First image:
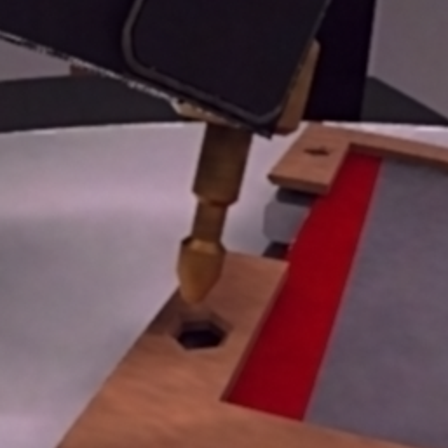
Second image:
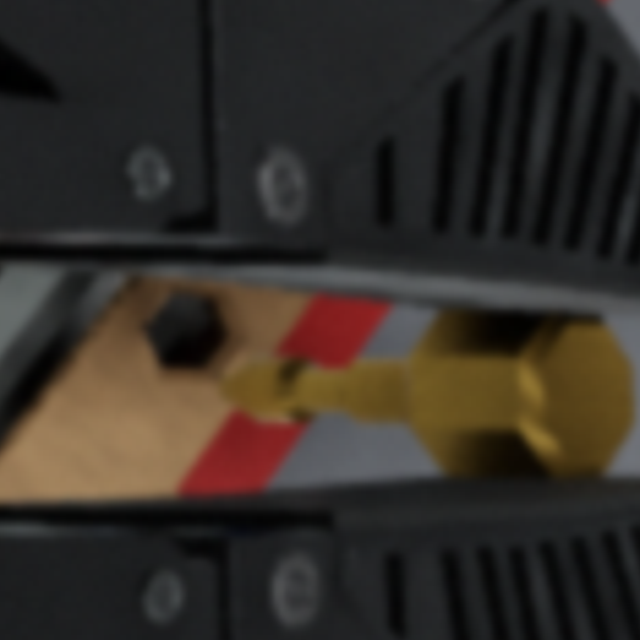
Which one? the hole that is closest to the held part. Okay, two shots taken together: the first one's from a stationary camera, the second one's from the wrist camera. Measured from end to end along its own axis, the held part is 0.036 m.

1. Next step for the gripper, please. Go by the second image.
Swing the held part's back end 14.4° down in the image and 9.7° closer to the camera, pivoting on its leading end. Shift the held part 3.8 mm up in the image and 0.7 mm farther from the camera. Then guide it straight in.

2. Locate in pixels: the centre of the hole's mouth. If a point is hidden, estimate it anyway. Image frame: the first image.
[199, 329]

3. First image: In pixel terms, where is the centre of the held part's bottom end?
[191, 301]

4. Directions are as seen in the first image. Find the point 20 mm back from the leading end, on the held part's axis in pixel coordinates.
[224, 151]

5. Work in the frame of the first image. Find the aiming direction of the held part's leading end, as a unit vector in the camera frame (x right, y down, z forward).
[-0.23, 0.92, 0.32]

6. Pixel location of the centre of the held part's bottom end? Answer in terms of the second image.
[226, 388]

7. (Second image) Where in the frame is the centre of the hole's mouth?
[194, 334]

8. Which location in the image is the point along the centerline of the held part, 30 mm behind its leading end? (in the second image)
[523, 394]

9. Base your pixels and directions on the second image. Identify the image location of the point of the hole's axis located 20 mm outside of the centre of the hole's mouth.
[342, 380]

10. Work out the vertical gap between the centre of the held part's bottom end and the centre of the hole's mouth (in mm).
7.5 mm

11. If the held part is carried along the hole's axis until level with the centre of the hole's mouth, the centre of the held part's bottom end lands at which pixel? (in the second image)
[172, 371]

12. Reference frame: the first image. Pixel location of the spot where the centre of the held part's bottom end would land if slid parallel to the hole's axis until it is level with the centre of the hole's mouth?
[191, 345]
